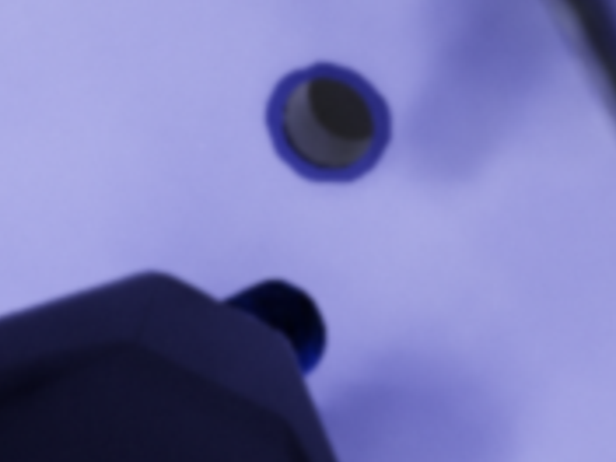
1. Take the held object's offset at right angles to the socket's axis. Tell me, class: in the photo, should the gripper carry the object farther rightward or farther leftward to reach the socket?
It should carry it farther leftward.

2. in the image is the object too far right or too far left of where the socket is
too far right

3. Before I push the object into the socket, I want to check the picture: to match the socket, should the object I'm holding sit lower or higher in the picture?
higher

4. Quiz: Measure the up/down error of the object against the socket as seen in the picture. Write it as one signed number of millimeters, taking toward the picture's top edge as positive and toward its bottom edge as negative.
-11.6 mm

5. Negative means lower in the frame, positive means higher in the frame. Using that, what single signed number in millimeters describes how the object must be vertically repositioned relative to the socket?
+11.6 mm

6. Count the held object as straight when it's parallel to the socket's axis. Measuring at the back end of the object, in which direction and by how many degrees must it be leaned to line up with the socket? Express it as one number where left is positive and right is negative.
-9°

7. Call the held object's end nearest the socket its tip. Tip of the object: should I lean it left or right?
Left.

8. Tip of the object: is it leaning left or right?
Right.
